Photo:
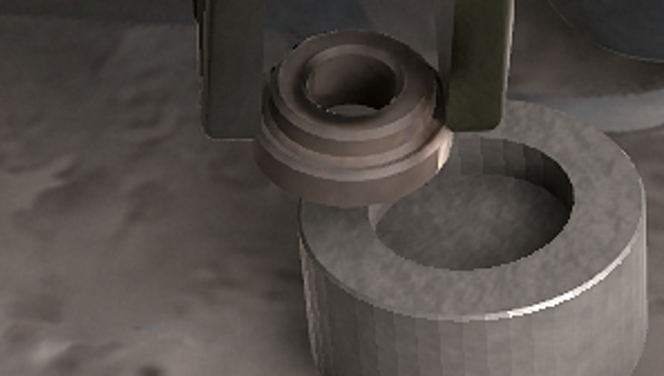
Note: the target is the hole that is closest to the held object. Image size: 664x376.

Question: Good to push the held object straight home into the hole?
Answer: Not yet. Swing the held object's top 5° to the left and 6° away from the viewer, pivoting on its leading end. Shift the held object 14.3 mm to the right and 2.7 mm toward the viewer. Then guide it straight in.
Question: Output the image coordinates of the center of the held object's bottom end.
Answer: (350, 139)
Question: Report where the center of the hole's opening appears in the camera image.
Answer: (471, 202)
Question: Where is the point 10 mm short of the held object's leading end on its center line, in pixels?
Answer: (352, 79)
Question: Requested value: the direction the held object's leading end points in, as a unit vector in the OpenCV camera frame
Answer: [-0.05, 0.68, 0.73]
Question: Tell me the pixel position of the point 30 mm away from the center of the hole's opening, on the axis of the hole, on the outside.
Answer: (459, 5)
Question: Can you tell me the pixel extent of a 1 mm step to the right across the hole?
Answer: 8.0
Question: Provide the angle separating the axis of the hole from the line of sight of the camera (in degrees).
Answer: 51
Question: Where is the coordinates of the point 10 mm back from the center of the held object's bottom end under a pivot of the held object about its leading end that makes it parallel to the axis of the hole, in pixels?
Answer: (344, 74)
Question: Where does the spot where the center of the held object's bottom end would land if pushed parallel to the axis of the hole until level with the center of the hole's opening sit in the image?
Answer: (355, 197)
